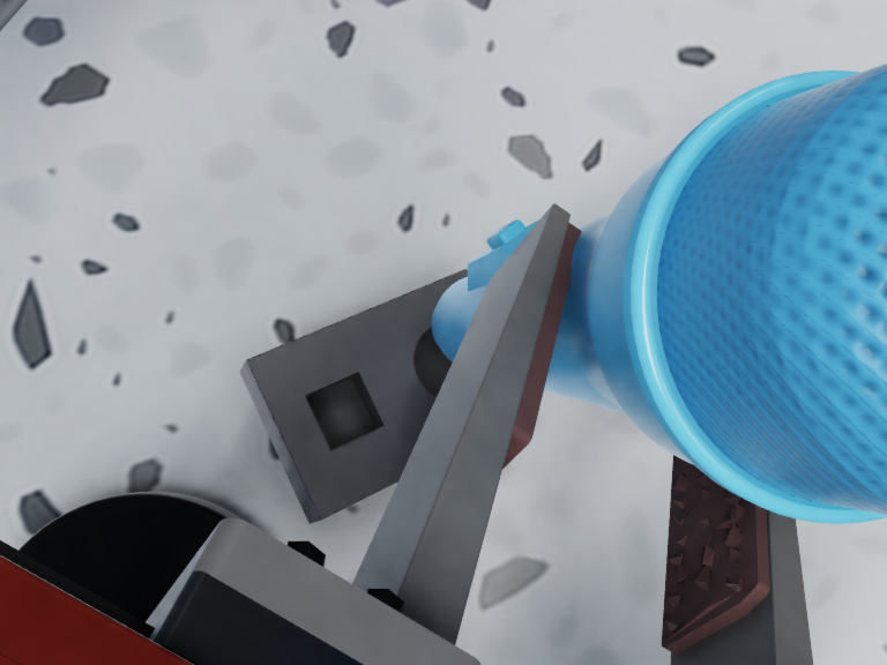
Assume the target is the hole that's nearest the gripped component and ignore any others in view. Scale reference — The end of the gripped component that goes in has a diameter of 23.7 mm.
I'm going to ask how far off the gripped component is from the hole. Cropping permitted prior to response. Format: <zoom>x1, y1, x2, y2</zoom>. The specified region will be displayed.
<zoom>320, 170, 580, 430</zoom>
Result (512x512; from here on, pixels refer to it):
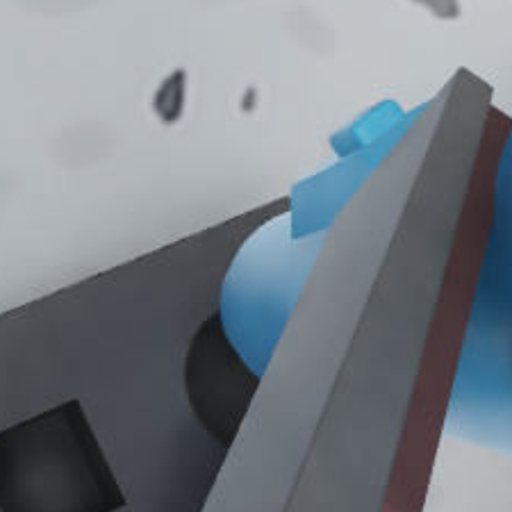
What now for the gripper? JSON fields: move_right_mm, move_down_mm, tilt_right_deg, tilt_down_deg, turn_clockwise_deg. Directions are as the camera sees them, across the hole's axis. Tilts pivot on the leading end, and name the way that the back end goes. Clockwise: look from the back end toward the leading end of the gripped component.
{"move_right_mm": -2.8, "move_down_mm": 11.2, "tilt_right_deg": 6, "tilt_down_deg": -13, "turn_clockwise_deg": 0}
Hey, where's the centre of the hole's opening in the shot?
[262, 377]
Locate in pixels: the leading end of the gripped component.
[286, 305]
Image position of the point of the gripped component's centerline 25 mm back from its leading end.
[322, 302]
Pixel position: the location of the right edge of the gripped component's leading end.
[354, 310]
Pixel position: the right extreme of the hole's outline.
[337, 383]
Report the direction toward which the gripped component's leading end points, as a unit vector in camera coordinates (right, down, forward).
[-0.19, 0.01, 0.98]
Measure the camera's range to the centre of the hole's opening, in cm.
30.8 cm
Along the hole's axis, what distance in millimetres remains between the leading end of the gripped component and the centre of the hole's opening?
4.6 mm
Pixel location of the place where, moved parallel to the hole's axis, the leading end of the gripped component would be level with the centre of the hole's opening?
[277, 312]
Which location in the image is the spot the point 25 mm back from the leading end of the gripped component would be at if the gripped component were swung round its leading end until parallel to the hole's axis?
[340, 265]
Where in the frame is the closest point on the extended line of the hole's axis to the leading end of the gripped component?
[271, 371]
